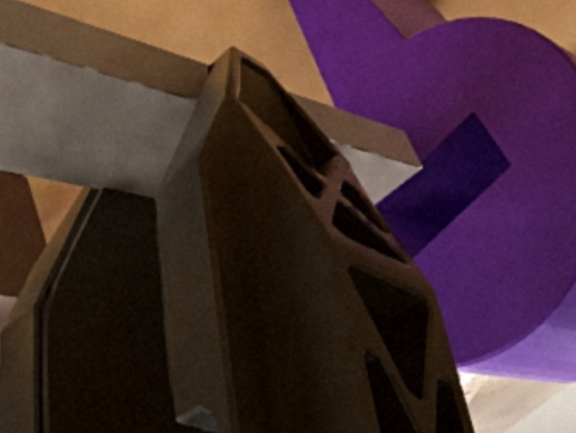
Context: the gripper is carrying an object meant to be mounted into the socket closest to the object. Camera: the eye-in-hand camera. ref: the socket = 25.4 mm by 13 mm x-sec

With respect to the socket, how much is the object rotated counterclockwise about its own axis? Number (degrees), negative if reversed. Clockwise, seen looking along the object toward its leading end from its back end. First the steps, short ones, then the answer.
Across its leading end, its midline runs from [327, 217] to [413, 148]
Matched to the socket, that would run from [330, 222] to [410, 143]
So it's rolled about 6° clockwise
Answer: -6

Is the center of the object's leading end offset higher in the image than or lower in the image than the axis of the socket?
lower

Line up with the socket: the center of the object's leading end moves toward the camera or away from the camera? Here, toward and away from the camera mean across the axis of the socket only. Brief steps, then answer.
Leading end at [369, 184], socket at [439, 187]
Gap along the axis ≈ 10.7 mm
Pushed straight in, it lands at [408, 196]
Its miss has a component of 26.8 px away from the camera
Scale that way ≈ 4.56 px/mm
Offset = 26.8 / 4.56 = 5.9 mm
Answer: toward

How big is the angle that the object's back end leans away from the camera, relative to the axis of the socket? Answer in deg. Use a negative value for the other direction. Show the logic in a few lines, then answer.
If it were straight, the object would be seen about 42° from end-on
It's seen about 38° from end-on
Its back end leans 42 - 38 = 4° toward the camera, so its leading end points away from the camera
Answer: -4

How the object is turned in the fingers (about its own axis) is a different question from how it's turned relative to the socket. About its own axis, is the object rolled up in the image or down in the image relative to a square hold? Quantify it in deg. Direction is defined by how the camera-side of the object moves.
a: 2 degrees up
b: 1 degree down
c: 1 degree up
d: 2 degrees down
a

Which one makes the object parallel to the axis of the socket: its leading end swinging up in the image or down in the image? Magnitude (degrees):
down, 1 degree

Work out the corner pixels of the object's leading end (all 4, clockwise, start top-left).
[319, 199], [403, 130], [423, 168], [336, 236]

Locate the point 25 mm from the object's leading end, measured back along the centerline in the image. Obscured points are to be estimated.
[269, 156]

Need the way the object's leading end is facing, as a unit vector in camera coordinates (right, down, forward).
[0.61, 0.15, 0.77]

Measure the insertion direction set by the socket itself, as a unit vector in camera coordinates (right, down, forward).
[0.66, 0.19, 0.73]

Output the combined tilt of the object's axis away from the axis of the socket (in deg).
4 degrees
